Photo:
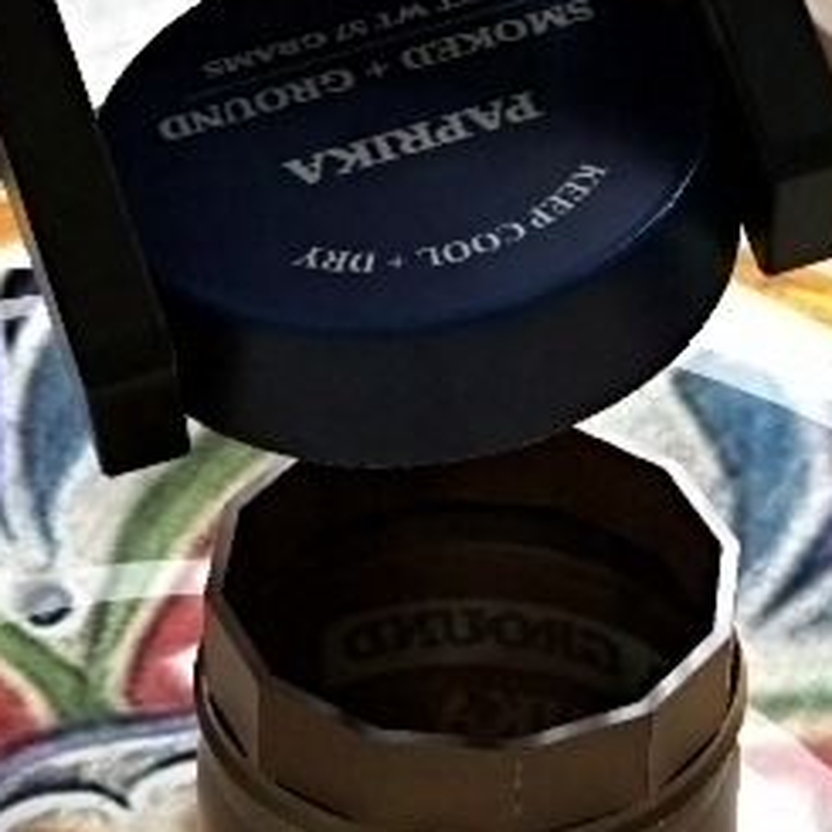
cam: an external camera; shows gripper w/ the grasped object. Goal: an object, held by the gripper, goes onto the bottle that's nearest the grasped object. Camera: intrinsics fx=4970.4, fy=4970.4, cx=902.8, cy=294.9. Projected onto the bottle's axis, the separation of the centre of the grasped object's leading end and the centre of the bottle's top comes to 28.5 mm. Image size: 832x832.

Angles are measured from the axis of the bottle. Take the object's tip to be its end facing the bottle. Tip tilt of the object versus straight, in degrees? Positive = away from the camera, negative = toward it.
+3°

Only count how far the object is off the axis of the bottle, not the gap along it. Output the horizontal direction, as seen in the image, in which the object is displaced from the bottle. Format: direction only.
left

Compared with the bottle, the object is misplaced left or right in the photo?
Left

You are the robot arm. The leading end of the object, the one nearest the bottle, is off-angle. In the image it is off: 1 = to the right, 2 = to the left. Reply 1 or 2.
1

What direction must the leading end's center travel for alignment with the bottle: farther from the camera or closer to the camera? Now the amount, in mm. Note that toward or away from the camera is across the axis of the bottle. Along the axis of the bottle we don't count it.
Closer, 6.1 mm

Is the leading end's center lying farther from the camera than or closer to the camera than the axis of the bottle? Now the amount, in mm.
Farther, 6.1 mm

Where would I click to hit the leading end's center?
(426, 250)

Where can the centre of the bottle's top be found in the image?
(474, 567)

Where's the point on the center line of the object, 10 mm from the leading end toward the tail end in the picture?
(409, 155)

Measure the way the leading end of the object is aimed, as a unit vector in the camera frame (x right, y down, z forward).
[0.07, 0.75, 0.66]

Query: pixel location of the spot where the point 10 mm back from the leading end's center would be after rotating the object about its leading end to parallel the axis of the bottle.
(428, 150)

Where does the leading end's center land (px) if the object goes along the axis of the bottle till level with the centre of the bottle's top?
(420, 517)

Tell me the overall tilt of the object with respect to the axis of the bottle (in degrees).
9°
